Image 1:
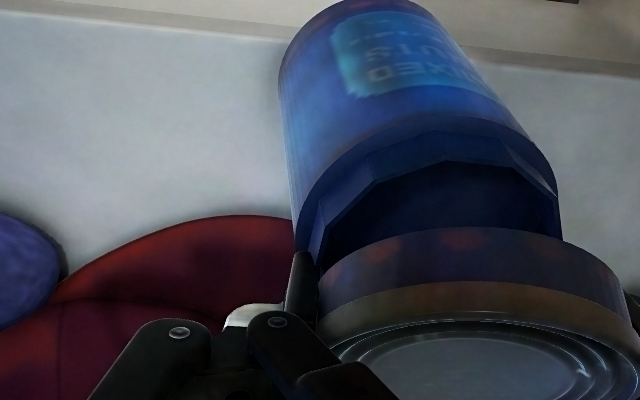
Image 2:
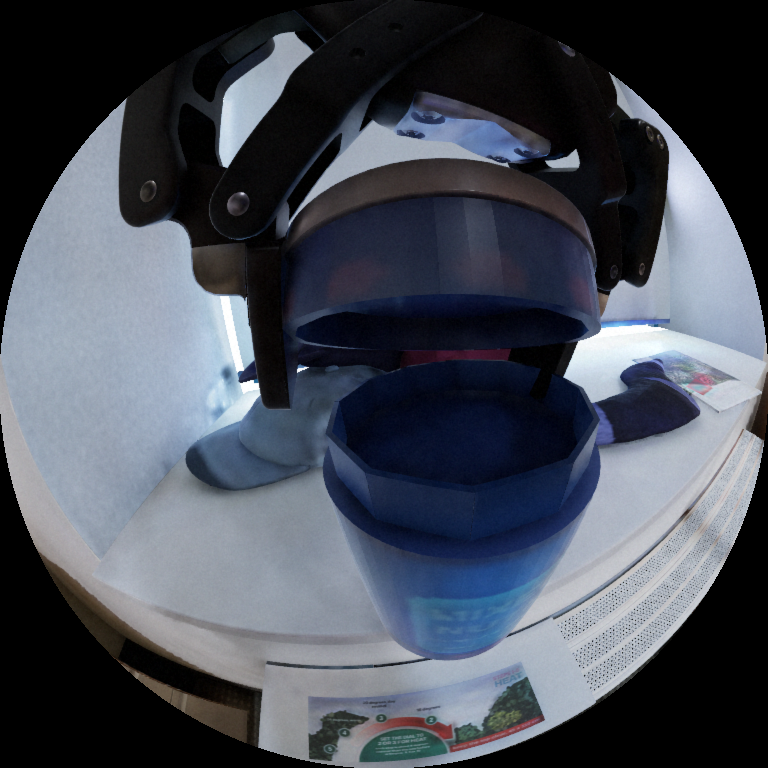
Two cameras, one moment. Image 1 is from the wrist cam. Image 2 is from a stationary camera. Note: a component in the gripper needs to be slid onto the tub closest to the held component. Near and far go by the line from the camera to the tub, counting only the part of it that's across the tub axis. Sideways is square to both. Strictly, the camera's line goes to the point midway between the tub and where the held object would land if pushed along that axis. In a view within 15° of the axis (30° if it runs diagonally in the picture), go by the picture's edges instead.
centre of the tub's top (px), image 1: (438, 263)
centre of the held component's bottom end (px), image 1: (460, 314)
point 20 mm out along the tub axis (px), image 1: (461, 321)
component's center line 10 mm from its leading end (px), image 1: (462, 353)
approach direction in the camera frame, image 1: [-0.11, -0.59, 0.80]
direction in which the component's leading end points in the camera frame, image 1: [0.09, -0.78, 0.62]
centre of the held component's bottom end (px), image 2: (441, 338)
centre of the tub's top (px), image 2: (462, 394)
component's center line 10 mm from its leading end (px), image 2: (440, 298)
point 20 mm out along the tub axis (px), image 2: (457, 311)
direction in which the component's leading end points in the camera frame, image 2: [0.01, 1.00, 0.04]
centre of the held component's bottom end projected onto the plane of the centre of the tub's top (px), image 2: (445, 390)
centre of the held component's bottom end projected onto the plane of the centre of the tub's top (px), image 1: (444, 276)
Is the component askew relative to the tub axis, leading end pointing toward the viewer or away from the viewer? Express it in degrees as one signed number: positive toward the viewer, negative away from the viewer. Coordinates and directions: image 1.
9
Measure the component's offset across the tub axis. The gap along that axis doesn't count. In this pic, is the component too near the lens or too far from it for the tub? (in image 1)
Too far
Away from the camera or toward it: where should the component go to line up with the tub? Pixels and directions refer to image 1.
Toward it
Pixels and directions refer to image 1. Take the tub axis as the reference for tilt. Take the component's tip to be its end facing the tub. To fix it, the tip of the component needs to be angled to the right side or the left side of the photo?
It needs to be angled to the left side.
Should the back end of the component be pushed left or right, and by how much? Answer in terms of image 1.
Right, 16°
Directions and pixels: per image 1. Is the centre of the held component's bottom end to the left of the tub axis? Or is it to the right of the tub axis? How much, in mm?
0 mm
